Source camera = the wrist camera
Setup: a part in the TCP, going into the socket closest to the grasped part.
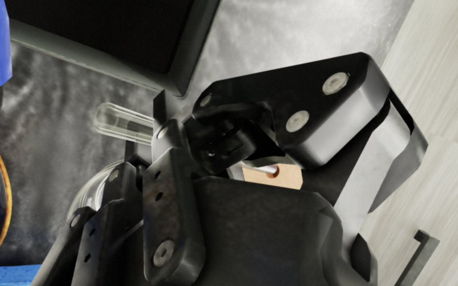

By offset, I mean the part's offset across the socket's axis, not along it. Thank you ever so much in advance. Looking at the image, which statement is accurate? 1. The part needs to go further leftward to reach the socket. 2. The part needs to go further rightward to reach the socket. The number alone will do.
1
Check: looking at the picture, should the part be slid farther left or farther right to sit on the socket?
Farther left
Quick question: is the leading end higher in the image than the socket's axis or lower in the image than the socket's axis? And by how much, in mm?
0 mm
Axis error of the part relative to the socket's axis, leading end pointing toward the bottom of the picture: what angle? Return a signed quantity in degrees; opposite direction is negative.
0
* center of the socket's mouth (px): (271, 170)
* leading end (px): (271, 167)
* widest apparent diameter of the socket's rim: 16 px
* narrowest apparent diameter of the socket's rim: 15 px
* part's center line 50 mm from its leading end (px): (252, 162)
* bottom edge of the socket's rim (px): (271, 178)
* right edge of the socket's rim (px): (279, 170)
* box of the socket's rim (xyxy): [264, 162, 279, 178]
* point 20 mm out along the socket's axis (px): (265, 169)
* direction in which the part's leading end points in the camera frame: [0.37, 0.09, 0.93]
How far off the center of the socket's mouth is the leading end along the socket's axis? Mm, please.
Unclear when looking along the axis: roughly 0 to 35 mm. A side view would help.
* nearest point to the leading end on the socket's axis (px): (263, 168)
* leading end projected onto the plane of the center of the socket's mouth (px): (278, 170)
